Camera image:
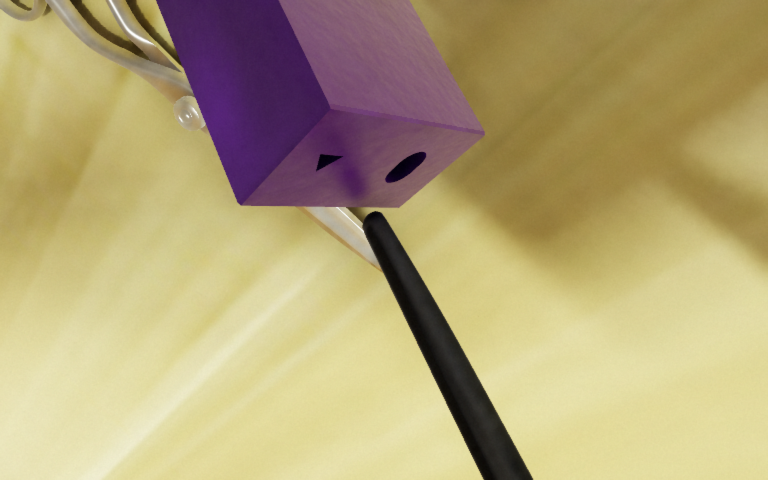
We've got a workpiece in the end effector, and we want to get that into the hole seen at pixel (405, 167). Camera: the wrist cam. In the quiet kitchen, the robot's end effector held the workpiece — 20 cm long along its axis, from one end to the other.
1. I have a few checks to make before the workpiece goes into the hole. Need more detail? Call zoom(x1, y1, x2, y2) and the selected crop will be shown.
zoom(210, 70, 580, 440)
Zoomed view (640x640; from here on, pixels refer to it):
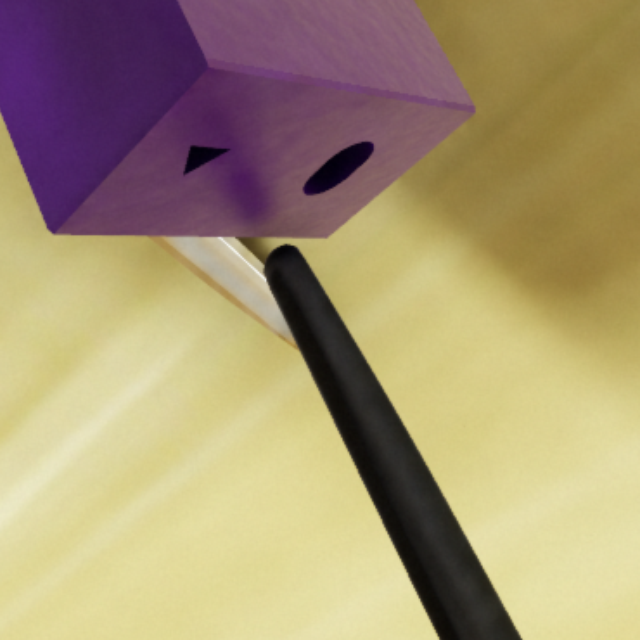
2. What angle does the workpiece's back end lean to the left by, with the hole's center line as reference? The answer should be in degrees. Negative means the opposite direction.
-2
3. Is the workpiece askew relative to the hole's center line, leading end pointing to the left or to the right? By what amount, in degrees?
Left, 2 degrees
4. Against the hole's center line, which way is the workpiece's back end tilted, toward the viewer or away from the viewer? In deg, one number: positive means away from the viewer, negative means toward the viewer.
-3
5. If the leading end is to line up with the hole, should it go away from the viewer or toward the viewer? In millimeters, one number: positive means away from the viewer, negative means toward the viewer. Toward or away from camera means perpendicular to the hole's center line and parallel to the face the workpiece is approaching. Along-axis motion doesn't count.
-5.8
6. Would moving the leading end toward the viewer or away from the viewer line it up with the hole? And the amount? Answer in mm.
Toward, 5.8 mm
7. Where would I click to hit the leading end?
[275, 250]
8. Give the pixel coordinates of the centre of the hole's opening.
[338, 169]
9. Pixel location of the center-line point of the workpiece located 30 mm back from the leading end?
[439, 562]
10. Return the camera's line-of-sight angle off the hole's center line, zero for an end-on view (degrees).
66 degrees
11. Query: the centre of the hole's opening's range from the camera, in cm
9.5 cm
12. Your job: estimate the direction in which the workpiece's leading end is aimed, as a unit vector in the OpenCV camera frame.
[-0.44, -0.82, 0.37]
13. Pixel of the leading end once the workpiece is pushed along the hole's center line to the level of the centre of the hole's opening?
[267, 234]
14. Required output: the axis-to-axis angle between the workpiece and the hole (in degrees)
3 degrees
